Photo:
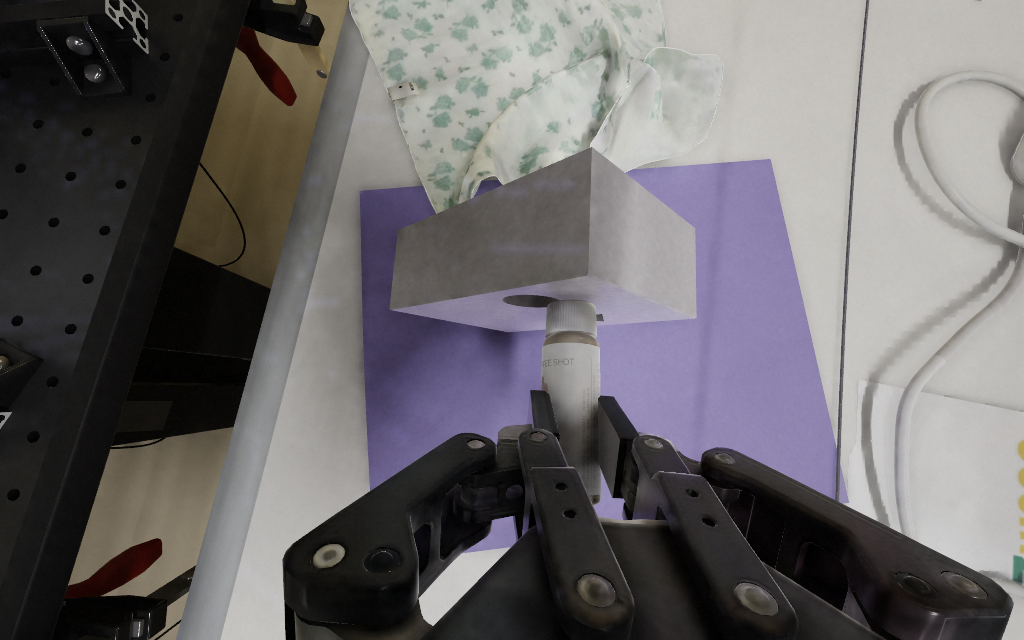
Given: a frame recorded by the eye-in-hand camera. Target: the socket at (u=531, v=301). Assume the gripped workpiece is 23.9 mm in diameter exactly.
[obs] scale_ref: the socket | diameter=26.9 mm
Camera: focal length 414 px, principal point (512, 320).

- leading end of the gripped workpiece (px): (571, 306)
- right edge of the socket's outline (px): (562, 302)
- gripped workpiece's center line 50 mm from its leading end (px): (570, 426)
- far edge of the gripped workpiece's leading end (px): (569, 313)
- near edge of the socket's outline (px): (530, 294)
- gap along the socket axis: 3 mm
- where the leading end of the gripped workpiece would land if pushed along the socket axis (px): (571, 300)
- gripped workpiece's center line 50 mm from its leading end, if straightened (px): (566, 425)
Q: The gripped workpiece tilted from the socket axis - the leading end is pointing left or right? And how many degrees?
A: left, 1.1°
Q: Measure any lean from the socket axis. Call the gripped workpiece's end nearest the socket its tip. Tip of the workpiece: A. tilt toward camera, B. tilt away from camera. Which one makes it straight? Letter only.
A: A
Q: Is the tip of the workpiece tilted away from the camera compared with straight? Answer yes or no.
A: yes
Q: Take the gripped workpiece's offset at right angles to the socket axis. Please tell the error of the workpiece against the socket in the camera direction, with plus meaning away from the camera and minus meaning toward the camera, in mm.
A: -6 mm
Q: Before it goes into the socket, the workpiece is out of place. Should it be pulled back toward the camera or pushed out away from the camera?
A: Pushed out
